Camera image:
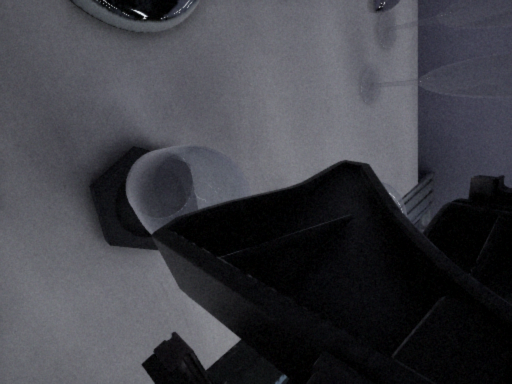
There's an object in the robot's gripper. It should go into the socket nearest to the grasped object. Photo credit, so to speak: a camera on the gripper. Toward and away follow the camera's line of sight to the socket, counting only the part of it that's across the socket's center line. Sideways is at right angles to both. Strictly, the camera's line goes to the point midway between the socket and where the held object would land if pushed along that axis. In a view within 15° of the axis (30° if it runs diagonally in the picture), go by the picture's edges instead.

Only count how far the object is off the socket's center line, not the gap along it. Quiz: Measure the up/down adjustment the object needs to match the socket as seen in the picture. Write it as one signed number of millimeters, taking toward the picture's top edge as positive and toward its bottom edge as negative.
-17.3 mm
